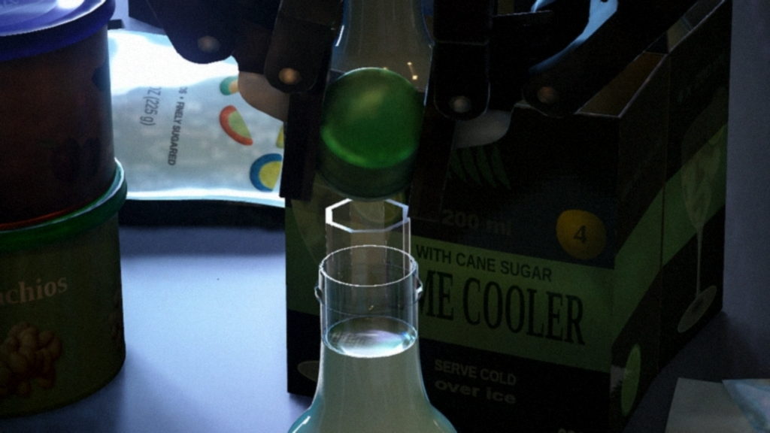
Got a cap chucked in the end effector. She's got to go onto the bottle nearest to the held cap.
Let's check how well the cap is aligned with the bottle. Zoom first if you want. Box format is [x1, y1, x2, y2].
[210, 0, 500, 290]
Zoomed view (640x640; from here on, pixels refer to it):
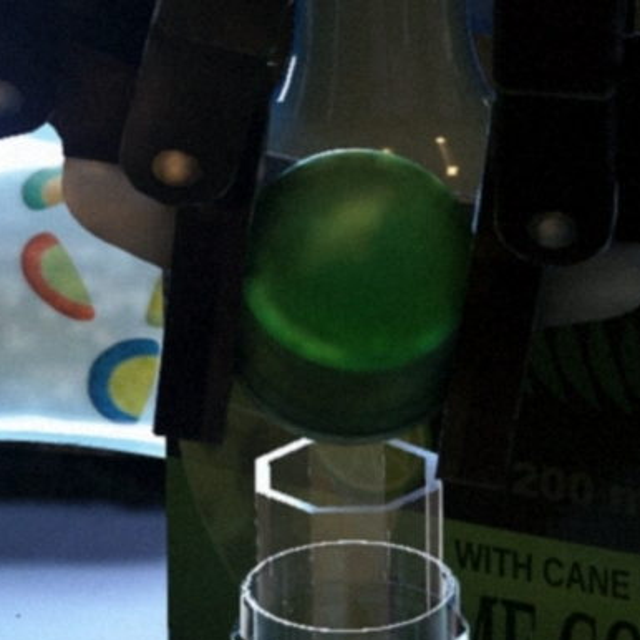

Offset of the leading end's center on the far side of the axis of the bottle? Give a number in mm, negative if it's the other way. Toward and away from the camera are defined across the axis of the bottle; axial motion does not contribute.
0.0

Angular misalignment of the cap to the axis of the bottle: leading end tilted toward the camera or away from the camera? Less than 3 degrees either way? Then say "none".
away

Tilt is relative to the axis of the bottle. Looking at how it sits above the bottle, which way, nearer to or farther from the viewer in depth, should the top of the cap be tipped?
Away from the viewer

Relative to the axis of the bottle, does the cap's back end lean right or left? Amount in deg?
right, 4 degrees

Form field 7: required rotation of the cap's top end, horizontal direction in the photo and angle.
Left, 4°

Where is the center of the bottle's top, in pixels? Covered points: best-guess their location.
(347, 473)

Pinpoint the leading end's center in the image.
(347, 334)

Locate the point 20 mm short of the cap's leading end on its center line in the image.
(358, 254)

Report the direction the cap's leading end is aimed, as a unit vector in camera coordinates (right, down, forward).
[-0.06, 0.39, 0.92]

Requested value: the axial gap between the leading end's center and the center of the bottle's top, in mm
15.8 mm

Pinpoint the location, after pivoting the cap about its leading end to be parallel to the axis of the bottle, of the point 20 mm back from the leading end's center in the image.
(344, 156)

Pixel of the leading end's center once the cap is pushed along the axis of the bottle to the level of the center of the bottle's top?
(349, 473)
